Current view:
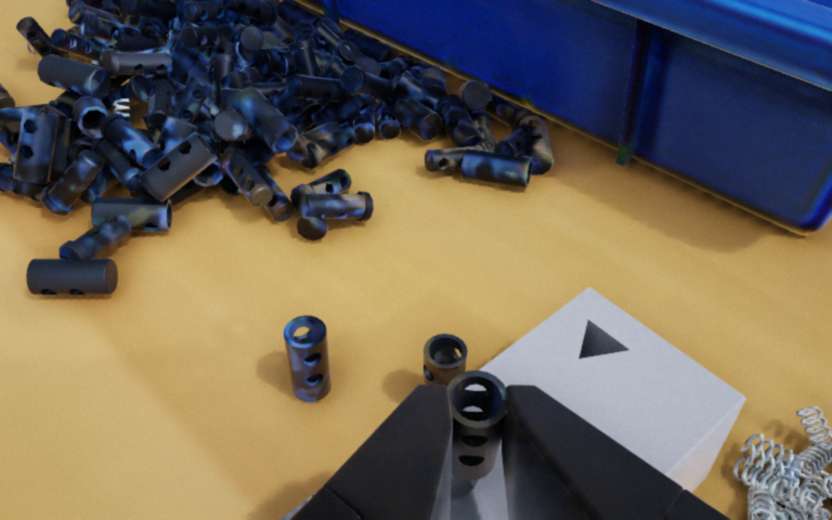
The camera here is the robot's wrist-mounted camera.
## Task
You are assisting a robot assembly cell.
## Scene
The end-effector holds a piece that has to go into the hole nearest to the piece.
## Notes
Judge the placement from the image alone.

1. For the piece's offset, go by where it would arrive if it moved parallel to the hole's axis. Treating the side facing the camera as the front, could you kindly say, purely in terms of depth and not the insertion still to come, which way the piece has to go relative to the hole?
Toward the back

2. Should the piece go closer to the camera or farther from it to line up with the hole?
Farther

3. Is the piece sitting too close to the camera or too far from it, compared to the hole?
Too close

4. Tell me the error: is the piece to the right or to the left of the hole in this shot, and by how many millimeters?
To the right, 3.4 millimeters

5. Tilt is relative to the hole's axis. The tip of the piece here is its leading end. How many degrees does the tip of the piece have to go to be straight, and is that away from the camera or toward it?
7°, toward the camera

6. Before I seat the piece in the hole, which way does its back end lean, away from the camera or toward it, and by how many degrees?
Toward the camera, by 7 degrees.
